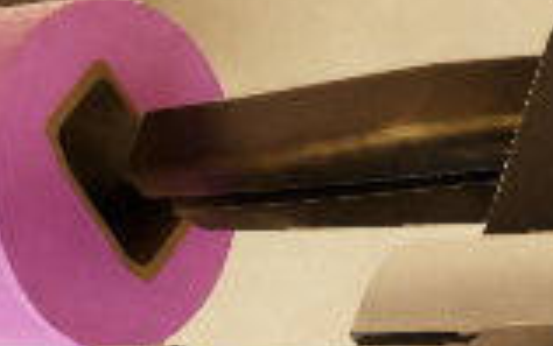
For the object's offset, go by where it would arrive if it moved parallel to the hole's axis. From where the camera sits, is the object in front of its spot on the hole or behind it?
behind

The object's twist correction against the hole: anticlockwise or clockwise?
The twist correction is clockwise.
